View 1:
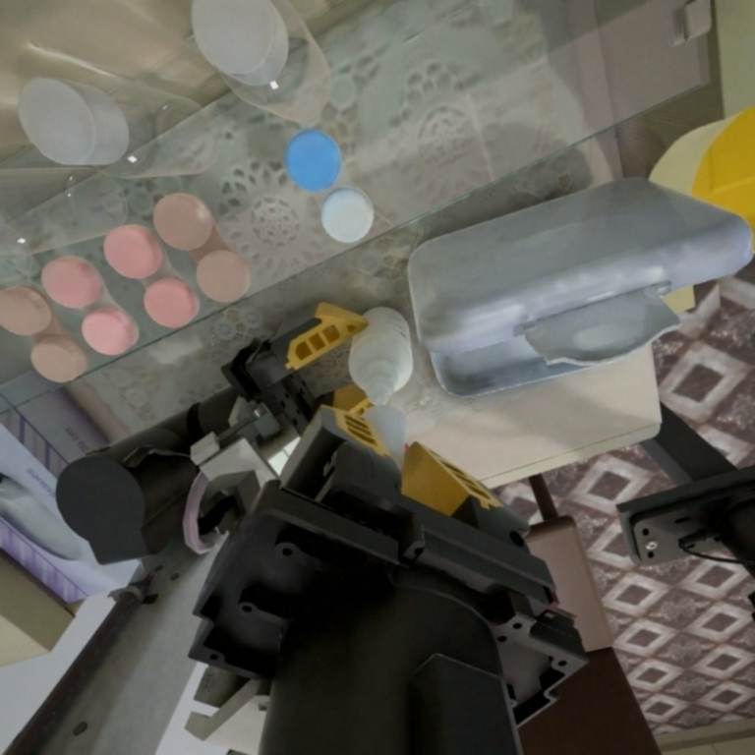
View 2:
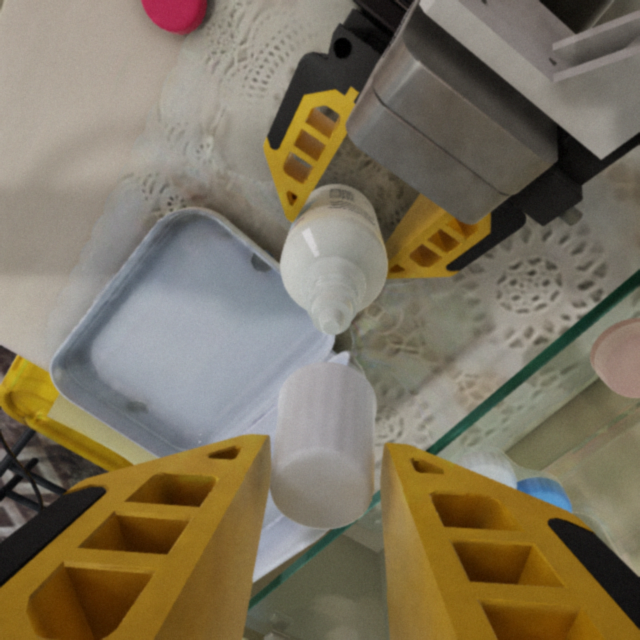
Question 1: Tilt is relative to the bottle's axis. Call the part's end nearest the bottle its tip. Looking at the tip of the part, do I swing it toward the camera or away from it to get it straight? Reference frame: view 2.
Toward

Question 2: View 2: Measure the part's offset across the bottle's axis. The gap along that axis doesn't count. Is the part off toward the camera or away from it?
away

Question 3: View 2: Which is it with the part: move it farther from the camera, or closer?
Move it closer to the camera, 5.9 mm.
